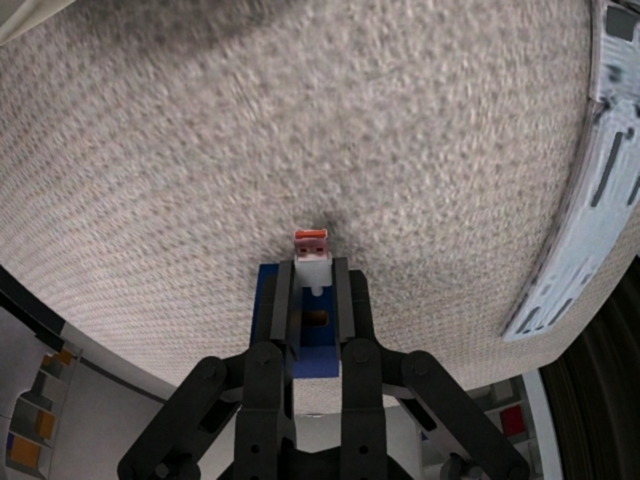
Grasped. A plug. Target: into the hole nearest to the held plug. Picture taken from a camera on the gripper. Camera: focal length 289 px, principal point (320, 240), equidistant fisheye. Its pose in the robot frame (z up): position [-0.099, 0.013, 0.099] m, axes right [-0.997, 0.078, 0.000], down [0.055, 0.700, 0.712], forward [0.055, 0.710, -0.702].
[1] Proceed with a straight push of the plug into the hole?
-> Not yet. Shift the plug 5.1 mm left and 9.6 mm closer to the camera. Then guide it straight in.
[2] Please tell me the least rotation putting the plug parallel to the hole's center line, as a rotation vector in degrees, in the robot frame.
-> [0, 0, -1]
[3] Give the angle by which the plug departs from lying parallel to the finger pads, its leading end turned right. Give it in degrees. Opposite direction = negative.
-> -1
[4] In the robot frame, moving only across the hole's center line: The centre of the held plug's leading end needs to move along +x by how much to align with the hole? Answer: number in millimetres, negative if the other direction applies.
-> 3.9
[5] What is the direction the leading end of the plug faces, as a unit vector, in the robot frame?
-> [0.02, 1.00, 0.00]
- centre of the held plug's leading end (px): (317, 292)
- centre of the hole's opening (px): (309, 318)
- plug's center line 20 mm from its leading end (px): (313, 264)
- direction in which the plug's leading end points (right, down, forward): [0.06, 0.70, 0.71]
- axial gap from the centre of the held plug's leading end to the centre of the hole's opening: 6.6 mm
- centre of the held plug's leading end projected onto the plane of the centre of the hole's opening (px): (318, 299)
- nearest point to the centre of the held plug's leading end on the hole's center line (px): (308, 311)
